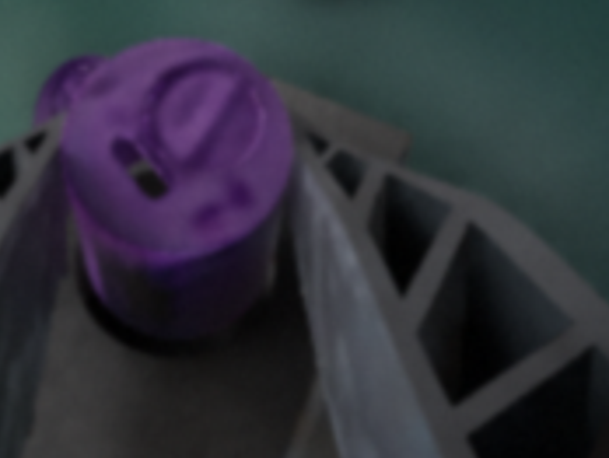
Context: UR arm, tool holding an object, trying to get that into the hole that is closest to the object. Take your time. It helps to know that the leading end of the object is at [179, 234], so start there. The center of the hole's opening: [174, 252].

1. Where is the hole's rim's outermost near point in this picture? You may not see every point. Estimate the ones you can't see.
[176, 357]
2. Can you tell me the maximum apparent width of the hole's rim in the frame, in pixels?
201
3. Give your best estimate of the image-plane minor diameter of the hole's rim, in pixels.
189
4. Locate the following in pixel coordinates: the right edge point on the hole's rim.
[274, 250]
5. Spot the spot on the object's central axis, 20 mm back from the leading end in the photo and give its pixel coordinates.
[177, 173]
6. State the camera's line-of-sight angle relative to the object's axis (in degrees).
21
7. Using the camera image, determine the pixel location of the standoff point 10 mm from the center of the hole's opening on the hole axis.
[173, 212]
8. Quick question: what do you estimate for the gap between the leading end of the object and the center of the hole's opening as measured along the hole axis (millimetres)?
4.0
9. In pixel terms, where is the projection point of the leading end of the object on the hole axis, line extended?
[174, 237]
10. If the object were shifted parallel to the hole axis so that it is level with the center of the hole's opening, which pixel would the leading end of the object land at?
[179, 250]
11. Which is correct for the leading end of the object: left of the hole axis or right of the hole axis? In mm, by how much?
0.7 mm right
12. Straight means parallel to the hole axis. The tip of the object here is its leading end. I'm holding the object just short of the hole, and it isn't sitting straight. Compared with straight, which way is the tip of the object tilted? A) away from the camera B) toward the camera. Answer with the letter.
A
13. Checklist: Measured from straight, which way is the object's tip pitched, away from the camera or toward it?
The tip is pitched 11° away from the camera.
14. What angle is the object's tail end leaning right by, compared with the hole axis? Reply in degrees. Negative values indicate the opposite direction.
0
